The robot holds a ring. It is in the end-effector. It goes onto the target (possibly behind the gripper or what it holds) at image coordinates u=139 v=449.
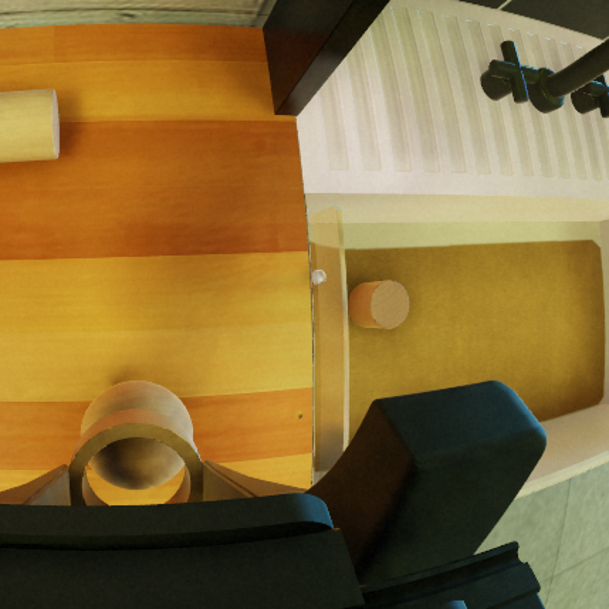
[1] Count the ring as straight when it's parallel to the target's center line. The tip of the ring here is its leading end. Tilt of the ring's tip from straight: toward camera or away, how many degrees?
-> Toward, 4°

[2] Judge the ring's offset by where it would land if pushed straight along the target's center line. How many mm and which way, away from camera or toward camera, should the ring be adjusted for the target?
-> 5.1 mm toward the camera.

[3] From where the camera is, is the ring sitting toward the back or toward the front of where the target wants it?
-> back

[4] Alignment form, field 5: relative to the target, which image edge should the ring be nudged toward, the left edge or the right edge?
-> Right edge
